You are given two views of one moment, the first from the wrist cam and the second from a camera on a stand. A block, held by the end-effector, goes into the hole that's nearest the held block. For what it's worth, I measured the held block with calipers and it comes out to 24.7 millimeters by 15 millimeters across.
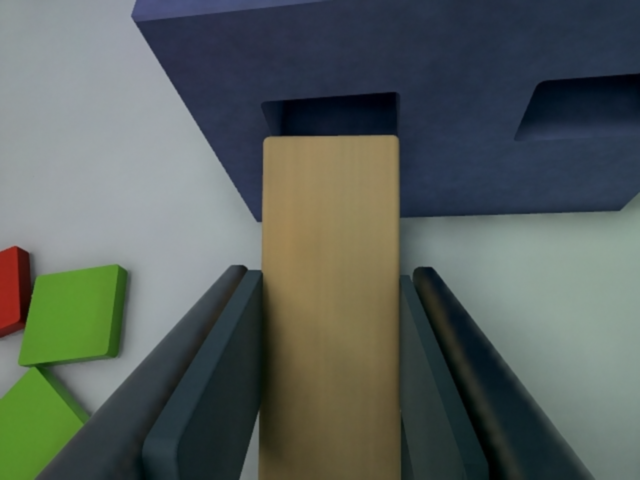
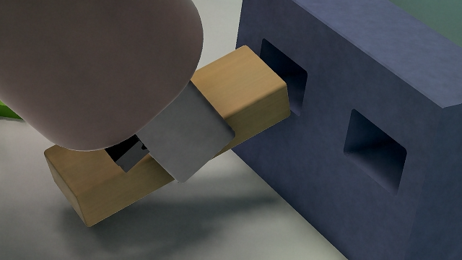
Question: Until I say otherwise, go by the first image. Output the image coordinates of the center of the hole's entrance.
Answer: (333, 126)
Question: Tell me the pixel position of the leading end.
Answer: (331, 146)
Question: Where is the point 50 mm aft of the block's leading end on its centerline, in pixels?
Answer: (330, 406)
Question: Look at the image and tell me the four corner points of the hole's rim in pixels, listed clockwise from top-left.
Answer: (259, 101), (400, 91), (398, 148), (279, 154)
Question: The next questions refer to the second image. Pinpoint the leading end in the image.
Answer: (268, 79)
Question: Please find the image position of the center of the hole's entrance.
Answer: (281, 76)
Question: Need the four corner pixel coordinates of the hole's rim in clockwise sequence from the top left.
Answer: (262, 36), (308, 72), (299, 117), (255, 80)
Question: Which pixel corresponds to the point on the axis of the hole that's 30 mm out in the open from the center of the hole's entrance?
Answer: (202, 91)
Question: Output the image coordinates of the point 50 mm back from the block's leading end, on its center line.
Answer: (135, 151)
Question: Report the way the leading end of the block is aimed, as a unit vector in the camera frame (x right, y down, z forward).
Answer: [0.84, -0.46, 0.28]
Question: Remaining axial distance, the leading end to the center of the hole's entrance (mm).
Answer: 4.7 mm
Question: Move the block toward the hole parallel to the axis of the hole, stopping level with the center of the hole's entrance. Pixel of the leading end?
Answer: (280, 77)
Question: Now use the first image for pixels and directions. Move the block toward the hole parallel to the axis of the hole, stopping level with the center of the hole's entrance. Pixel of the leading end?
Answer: (332, 127)
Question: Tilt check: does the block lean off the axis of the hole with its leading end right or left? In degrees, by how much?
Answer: Left, 2°
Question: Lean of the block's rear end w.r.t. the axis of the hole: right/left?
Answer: Right
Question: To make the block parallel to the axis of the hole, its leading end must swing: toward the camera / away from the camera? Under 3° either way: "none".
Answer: Away
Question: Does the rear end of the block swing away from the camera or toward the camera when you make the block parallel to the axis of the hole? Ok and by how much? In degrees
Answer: Toward, 21°
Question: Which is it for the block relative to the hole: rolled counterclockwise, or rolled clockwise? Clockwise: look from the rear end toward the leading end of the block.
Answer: Clockwise
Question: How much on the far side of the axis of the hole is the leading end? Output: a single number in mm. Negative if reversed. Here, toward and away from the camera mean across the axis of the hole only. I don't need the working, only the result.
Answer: +0.2
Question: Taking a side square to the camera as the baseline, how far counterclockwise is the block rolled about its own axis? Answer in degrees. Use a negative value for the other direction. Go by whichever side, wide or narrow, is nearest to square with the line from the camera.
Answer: +2
